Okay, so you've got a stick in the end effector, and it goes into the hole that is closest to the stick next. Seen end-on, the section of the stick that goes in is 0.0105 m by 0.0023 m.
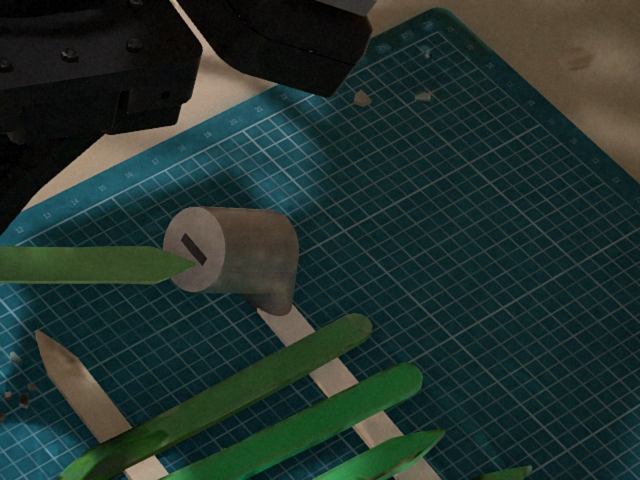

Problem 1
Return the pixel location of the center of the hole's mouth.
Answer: (193, 249)

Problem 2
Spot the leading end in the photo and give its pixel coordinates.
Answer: (193, 265)

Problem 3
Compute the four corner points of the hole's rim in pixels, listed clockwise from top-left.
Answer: (185, 232), (207, 258), (202, 266), (180, 240)

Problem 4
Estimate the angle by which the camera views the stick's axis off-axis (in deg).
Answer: 54

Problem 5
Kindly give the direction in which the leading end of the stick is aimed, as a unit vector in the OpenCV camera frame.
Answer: [0.77, 0.01, 0.63]

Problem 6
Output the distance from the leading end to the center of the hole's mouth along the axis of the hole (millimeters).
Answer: 2

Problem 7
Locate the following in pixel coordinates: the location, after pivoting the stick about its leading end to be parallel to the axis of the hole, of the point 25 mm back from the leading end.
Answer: (130, 263)

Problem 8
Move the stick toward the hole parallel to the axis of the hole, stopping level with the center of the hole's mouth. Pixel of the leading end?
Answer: (198, 265)

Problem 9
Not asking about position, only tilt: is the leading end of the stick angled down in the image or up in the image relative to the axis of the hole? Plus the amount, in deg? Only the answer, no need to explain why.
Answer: 1° up

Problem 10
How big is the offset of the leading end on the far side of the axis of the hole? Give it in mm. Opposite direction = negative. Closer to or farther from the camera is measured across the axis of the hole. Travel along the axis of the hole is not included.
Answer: -2

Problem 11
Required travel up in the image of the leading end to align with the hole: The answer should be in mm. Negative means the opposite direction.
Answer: 4

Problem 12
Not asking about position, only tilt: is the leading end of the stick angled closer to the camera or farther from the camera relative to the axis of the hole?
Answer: Closer

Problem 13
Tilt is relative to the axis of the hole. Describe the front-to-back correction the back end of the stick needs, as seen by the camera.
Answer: Leaning toward the camera

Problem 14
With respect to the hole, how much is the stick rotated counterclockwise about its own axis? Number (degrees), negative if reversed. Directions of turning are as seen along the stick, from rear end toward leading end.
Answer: -27

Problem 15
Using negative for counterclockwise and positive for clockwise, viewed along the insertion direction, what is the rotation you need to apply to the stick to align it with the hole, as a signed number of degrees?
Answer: -27°

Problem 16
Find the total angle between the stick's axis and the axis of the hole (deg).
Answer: 11
